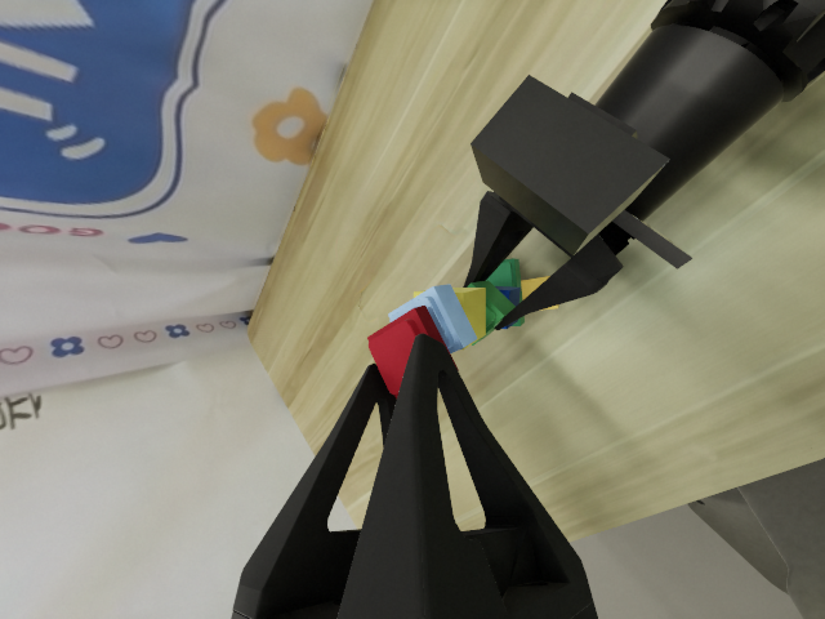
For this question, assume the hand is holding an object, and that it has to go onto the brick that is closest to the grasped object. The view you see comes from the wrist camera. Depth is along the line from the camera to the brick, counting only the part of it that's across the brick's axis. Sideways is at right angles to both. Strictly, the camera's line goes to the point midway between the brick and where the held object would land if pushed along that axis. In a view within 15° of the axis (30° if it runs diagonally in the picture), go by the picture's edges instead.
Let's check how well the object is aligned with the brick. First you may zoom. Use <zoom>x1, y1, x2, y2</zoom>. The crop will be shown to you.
<zoom>340, 250, 500, 410</zoom>
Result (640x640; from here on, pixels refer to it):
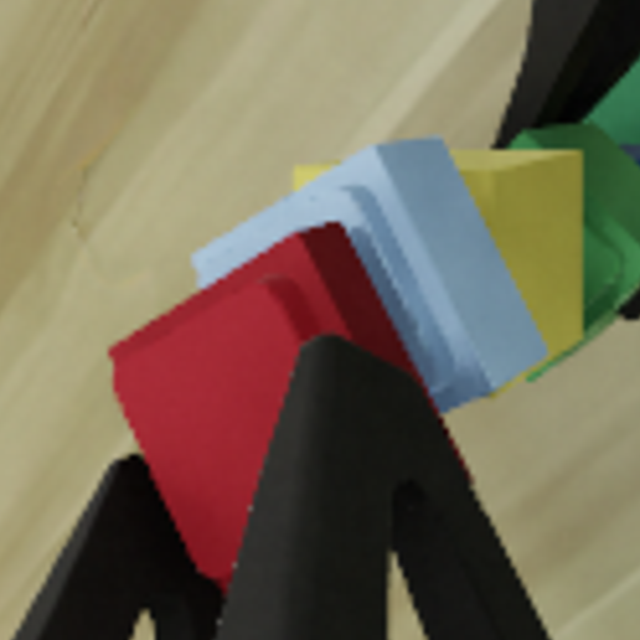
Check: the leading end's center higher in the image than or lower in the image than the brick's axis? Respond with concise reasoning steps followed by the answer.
Leading end at [304, 400], brick at [308, 326]
Gap along the axis ≈ 4.1 mm
Pushed straight on, it lands at [322, 391]
Its miss has a component of 65.1 px toward the bottom of the picture
Scale that way ≈ 8.45 px/mm
Offset = 65.1 / 8.45 = 7.7 mm
=> lower
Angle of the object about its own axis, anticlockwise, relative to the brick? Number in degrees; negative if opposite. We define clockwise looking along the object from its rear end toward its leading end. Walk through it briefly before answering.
Across its leading end, its midline runs from [243, 278] to [366, 526]
Matched to the brick, that would run from [245, 277] to [364, 527]
So it's rolled about 1° anticlockwise
=> 1
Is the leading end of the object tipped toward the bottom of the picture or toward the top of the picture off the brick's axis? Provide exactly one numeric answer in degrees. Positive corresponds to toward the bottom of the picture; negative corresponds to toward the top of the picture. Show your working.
Leading end at [304, 400]
10 mm back along its center line: [255, 425]
If it were straight, that would be at [254, 424]
The difference has a component of 1.5 px toward the bottom of the picture
At about 9.32 px/mm, that's 1.5 / 9.32 = 0.2 mm
Its rear end leans asin(0.2 / 10) = 1° that way, so its leading end points toward the top of the picture
=> -1
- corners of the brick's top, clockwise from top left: [187, 271], [344, 175], [448, 390], [275, 465]
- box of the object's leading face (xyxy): [156, 217, 479, 565]
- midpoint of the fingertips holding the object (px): [254, 415]
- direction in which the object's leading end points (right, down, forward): [0.54, -0.14, 0.83]
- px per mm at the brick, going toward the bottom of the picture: 8.4
